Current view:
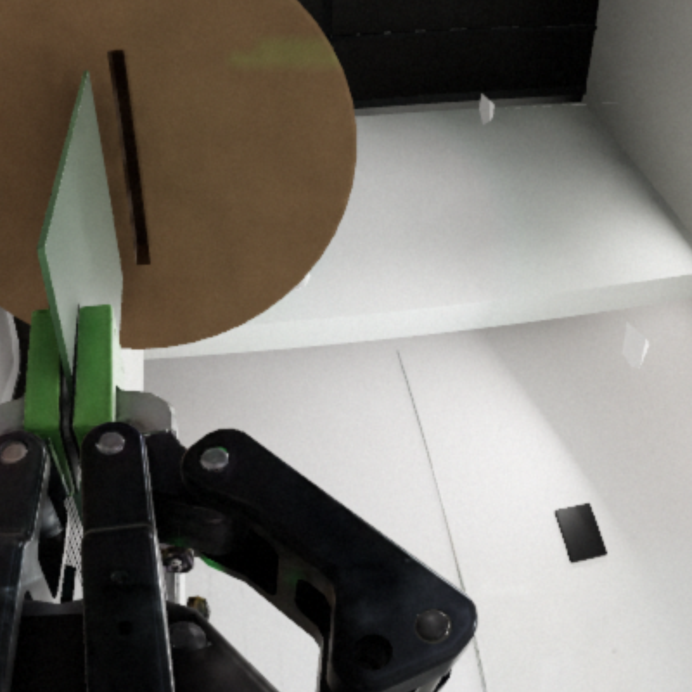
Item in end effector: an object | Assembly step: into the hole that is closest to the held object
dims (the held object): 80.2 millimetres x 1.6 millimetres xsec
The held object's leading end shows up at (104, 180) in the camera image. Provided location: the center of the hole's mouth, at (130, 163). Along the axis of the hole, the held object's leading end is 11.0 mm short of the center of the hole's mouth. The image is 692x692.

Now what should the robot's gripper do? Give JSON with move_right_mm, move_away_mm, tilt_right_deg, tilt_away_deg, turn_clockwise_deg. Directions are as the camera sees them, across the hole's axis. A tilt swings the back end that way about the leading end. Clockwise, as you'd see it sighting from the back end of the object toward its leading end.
{"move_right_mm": 8.3, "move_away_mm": -2.8, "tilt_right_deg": -1, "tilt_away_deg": 0, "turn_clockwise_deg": 1}
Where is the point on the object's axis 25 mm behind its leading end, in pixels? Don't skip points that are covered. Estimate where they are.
(100, 212)
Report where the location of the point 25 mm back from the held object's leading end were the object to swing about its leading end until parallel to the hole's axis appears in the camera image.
(99, 211)
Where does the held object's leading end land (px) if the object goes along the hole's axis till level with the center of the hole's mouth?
(106, 167)
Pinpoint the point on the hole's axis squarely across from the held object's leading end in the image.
(129, 175)
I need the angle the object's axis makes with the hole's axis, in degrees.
1.0
